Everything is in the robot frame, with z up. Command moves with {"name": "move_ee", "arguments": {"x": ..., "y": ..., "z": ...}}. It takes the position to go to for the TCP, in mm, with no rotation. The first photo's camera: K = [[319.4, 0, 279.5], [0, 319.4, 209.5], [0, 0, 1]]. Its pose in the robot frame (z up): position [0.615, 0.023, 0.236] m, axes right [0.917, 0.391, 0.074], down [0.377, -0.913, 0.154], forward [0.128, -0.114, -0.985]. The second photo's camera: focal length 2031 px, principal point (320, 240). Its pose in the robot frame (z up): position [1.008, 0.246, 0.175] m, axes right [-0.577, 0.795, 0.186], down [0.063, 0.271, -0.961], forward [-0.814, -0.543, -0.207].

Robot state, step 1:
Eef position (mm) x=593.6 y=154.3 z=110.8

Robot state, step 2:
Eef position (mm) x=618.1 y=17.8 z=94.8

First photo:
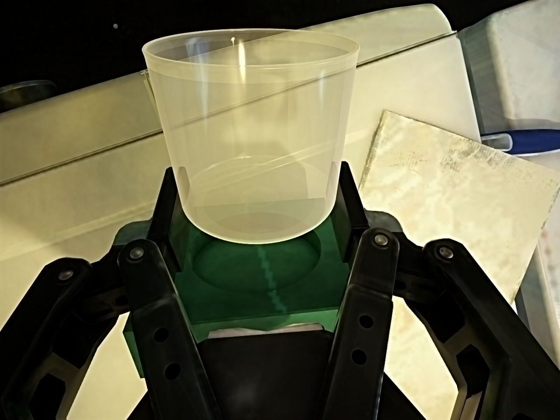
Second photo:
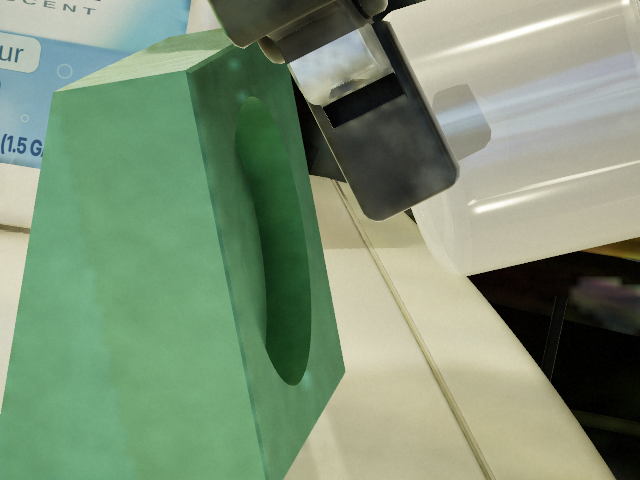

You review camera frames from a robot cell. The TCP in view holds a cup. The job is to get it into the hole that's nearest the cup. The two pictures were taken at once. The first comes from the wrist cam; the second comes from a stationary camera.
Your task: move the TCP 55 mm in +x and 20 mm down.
{"name": "move_ee", "arguments": {"x": 673.1, "y": 17.8, "z": 74.8}}

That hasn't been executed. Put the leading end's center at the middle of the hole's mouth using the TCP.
{"name": "move_ee", "arguments": {"x": 627.3, "y": -8.8, "z": 66.1}}
